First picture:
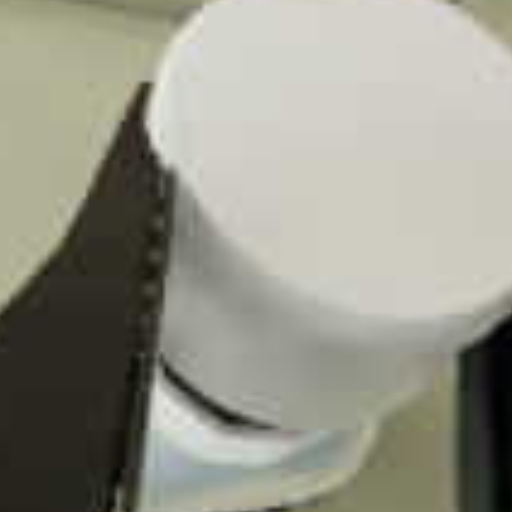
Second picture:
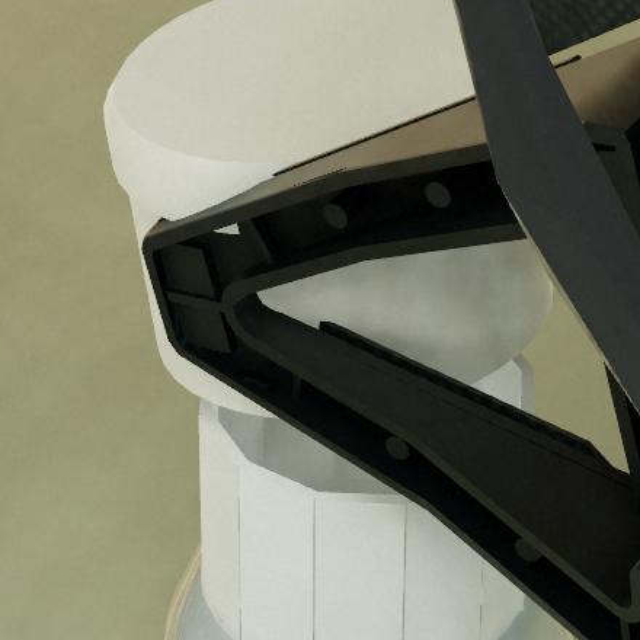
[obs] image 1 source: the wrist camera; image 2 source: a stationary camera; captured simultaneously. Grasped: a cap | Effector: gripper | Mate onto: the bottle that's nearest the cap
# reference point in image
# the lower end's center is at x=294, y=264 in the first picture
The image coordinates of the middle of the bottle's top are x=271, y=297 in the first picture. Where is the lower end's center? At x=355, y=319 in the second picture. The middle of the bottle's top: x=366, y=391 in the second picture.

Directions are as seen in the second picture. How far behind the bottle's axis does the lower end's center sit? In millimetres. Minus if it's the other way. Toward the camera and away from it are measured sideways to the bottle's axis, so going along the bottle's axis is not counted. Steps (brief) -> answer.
The second picture: lower end at x=355, y=319, bottle at x=366, y=391
The first picture: lower end at x=294, y=264, bottle at x=271, y=297
Let g be the gap along the axis, d the offset away from the second picture's camera, and s the offset to the right in the second picture
s ≈ -1.3 mm
In the second picture it looks 7.7 mm out along the axis: 0.76 g + 0.65 d = 7.7
In the first picture it looks 5.0 mm out along the axis: 0.3 g + 0.84 d - 0.46 s = 5.0
Solving: g = 8.1 mm, d = 2.3 mm
So: 2.3
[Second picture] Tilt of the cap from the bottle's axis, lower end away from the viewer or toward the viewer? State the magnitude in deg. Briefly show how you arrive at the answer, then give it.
If it were straight, the cap would be seen about 51° from end-on
It's seen about 60° from end-on
Its tail end leans 60 - 51 = 9° away from the viewer, so its lower end points toward the viewer
So: toward, 9 degrees
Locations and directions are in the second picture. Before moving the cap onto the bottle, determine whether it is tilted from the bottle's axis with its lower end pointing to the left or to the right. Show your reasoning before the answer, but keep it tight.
Lower end at x=355, y=319
30 mm back along its center line: x=316, y=71
If it were straight, that would be at x=358, y=92
The difference has a component of 42.7 px to the left
At about 9.77 px/mm, that's 42.7 / 9.77 = 4.4 mm
Its tail end leans asin(4.4 / 30) = 8° that way, so its lower end points to the right
So: right
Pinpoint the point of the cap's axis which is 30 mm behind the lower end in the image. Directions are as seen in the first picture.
x=370, y=131
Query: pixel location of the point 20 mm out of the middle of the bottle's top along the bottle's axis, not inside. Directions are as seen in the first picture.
x=302, y=254
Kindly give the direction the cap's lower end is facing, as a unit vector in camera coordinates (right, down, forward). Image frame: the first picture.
[-0.25, 0.56, 0.79]
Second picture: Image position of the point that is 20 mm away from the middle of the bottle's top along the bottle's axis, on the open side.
x=369, y=245
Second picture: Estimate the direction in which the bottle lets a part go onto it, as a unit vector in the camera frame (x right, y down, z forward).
[0.02, 0.77, 0.64]
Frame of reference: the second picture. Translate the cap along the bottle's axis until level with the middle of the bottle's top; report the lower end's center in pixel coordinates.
x=354, y=376
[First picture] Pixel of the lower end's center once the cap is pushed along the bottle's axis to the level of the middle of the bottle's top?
x=282, y=281
